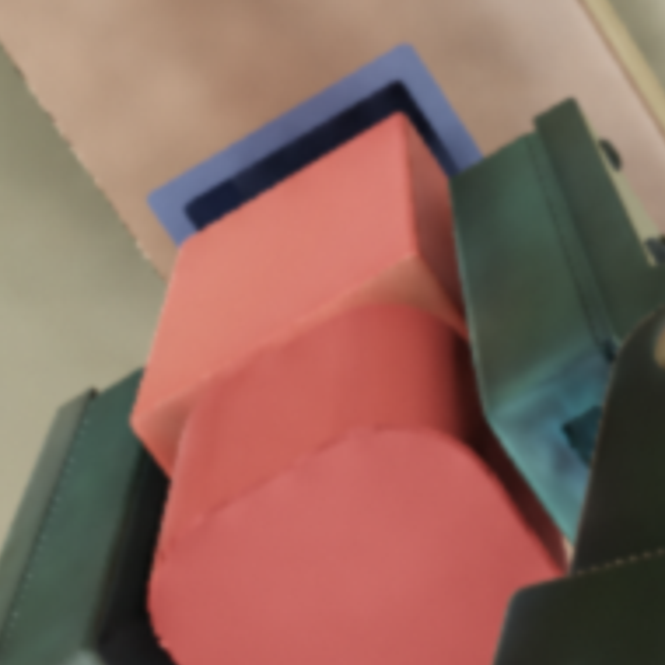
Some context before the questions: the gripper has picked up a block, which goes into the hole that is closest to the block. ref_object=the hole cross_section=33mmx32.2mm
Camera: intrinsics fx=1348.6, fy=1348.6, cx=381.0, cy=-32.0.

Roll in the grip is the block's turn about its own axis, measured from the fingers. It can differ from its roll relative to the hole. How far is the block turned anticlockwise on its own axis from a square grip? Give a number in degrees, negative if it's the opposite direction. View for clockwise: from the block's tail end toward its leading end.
-1
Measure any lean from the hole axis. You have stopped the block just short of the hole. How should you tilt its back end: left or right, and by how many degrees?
Left, 7°
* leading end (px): [361, 283]
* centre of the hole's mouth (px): [361, 253]
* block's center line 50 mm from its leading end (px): [366, 552]
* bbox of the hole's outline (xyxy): [180, 77, 544, 419]
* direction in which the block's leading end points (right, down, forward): [-0.02, -0.22, 0.98]
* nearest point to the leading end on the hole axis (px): [356, 270]
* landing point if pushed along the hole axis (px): [366, 265]
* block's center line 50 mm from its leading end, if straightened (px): [292, 543]
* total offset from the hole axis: 1.7 mm
